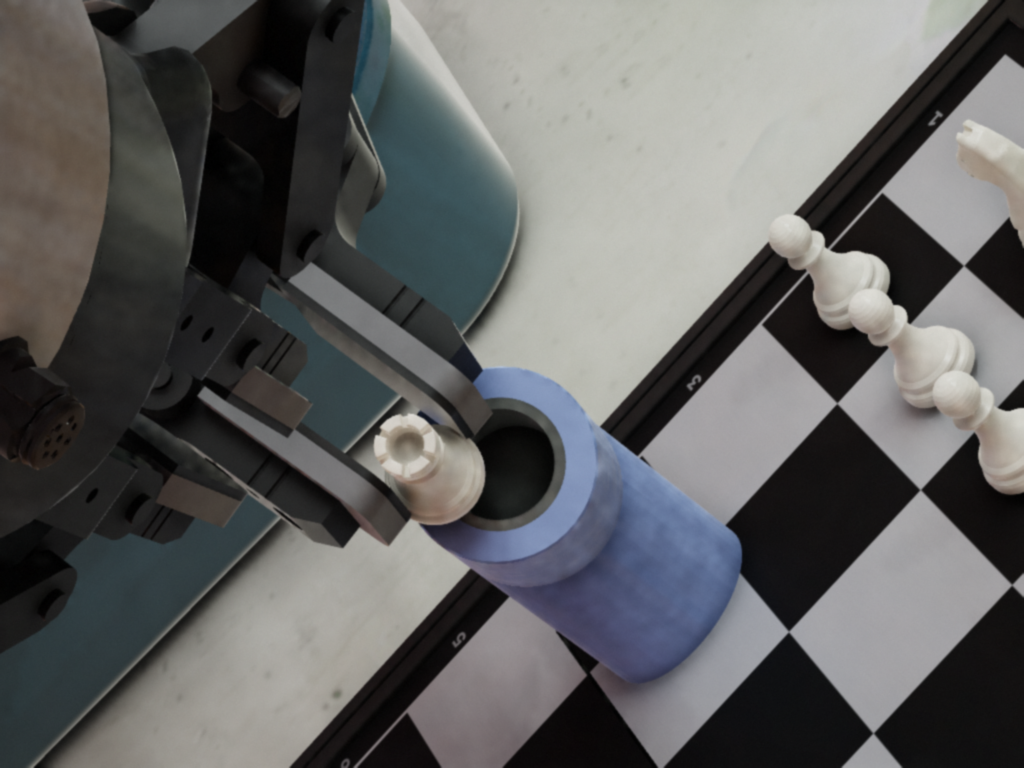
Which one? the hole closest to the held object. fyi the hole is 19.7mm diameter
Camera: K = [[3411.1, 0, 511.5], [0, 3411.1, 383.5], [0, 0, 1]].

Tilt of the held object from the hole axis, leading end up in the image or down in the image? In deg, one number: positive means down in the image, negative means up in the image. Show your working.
Leading end at (436, 476)
20 mm back along its center line: (414, 454)
If it were straight, that would be at (413, 457)
The difference has a component of 2.5 px up in the image
At about 5.92 px/mm, that's 2.5 / 5.92 = 0.4 mm
Its tail end leans asin(0.4 / 20) = 1° that way, so its leading end points down in the image
=> +1

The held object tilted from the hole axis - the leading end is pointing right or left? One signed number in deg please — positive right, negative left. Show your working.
Leading end at (436, 476)
20 mm back along its center line: (414, 454)
If it were straight, that would be at (413, 457)
The difference has a component of 1.2 px right
At about 5.89 px/mm, that's 1.2 / 5.89 = 0.2 mm
Its tail end leans asin(0.2 / 20) = 1° that way, so its leading end points left
=> -1

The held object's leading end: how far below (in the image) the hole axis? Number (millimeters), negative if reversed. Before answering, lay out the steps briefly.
Leading end at (436, 476), hole at (498, 464)
Gap along the axis ≈ 8.8 mm
Pushed straight in, it lands at (446, 484)
Its miss has a component of 18.8 px down in the image
Scale that way ≈ 5.65 px/mm
Offset = 18.8 / 5.65 = 3.3 mm
=> +3.3

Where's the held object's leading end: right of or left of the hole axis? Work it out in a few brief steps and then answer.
Leading end at (436, 476), hole at (498, 464)
Gap along the axis ≈ 8.8 mm
Pushed straight in, it lands at (446, 484)
Its miss has a component of 52.5 px left
Scale that way ≈ 5.63 px/mm
Offset = 52.5 / 5.63 = 9.3 mm
=> Left

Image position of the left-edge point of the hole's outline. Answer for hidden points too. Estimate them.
(443, 465)

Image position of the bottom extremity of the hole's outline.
(498, 520)

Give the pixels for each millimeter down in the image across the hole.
5.7
